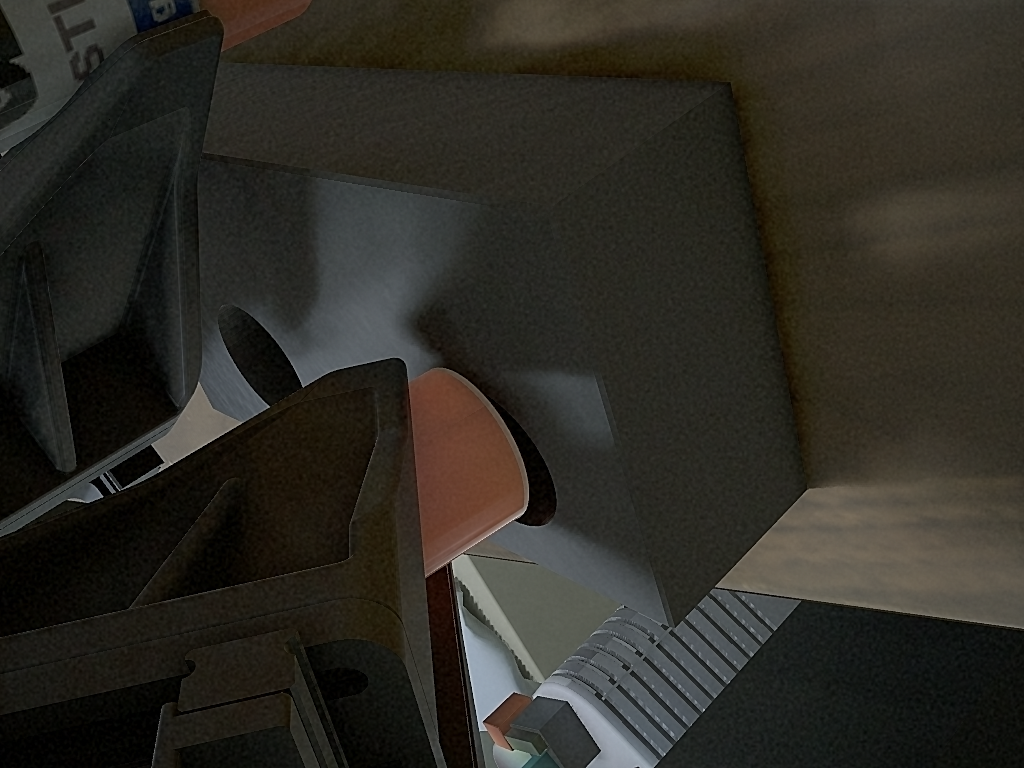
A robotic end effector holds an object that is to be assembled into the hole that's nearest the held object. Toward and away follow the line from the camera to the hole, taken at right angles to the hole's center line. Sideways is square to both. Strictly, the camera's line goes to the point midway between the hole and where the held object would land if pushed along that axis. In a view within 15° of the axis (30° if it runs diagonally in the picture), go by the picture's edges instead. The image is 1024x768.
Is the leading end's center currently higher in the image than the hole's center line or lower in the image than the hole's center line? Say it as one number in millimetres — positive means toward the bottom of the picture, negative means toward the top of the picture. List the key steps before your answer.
Leading end at [473, 444], hole at [490, 455]
Gap along the axis ≈ 1.9 mm
Pushed straight in, it lands at [482, 437]
Its miss has a component of 19.5 px toward the top of the picture
Scale that way ≈ 6.24 px/mm
Offset = 19.5 / 6.24 = 3.1 mm
Answer: -3.1
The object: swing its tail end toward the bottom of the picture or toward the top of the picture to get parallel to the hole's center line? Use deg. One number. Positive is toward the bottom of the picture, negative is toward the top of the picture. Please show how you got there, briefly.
Leading end at [473, 444]
10 mm back along its center line: [423, 474]
If it were straight, that would be at [428, 480]
The difference has a component of 7.8 px toward the top of the picture
At about 6.46 px/mm, that's 7.8 / 6.46 = 1.2 mm
Its tail end leans asin(1.2 / 10) = 7° that way, so its leading end points toward the bottom of the picture
Answer: 7
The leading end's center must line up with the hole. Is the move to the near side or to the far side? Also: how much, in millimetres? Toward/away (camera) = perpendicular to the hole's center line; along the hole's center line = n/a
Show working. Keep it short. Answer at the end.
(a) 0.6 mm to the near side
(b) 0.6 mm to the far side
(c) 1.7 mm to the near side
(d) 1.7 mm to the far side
Leading end at [473, 444], hole at [490, 455]
Gap along the axis ≈ 1.9 mm
Pushed straight in, it lands at [482, 437]
Its miss has a component of 4.6 px to the near side
Scale that way ≈ 2.74 px/mm
Offset = 4.6 / 2.74 = 1.7 mm
Answer: d
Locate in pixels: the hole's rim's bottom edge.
[546, 523]
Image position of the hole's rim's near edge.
[523, 429]
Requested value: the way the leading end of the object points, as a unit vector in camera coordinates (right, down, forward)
[0.76, -0.45, 0.47]
